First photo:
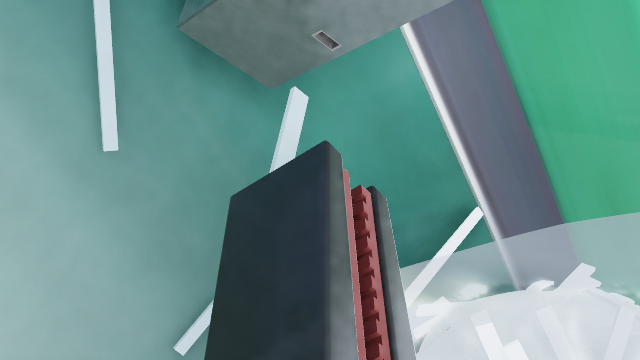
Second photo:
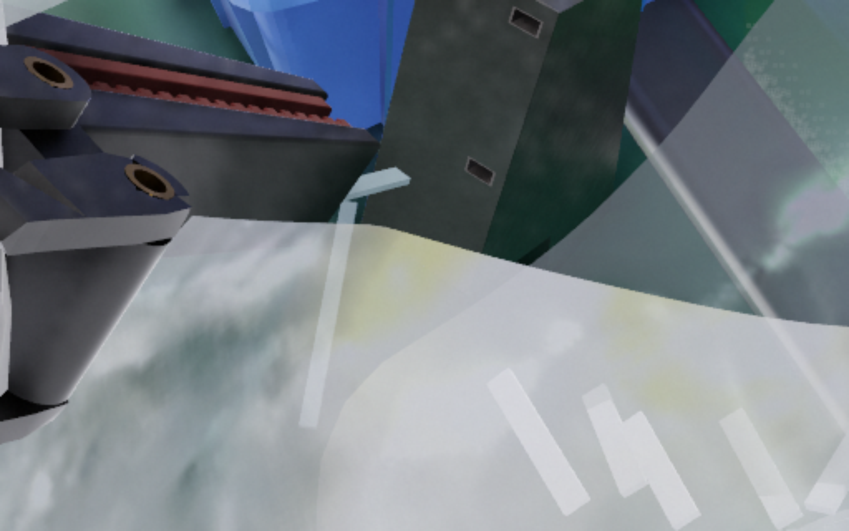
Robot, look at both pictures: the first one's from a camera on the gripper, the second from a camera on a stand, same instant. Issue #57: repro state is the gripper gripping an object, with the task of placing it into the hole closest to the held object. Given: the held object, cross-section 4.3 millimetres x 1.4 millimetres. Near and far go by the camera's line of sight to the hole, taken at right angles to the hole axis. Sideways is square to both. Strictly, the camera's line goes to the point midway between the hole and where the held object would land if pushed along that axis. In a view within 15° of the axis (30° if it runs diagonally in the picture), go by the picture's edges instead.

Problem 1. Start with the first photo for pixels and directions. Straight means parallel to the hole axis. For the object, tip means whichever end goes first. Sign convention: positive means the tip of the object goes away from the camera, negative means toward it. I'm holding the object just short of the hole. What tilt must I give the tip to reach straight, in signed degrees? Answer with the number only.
-11
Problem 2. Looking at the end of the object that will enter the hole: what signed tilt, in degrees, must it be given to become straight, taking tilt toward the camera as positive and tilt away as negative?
11°
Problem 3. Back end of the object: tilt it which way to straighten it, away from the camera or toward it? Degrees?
Away from the camera, 11°
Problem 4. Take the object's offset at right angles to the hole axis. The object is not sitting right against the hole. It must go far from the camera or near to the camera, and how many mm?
Far from the camera, by 6.9 mm.
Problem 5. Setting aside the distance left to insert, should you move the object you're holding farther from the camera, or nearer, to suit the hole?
Farther
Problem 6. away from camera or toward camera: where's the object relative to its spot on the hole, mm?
toward camera, 6.9 mm
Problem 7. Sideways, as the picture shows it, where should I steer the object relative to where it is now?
Further right
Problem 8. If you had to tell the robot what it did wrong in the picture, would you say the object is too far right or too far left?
I'd say it's too far left.
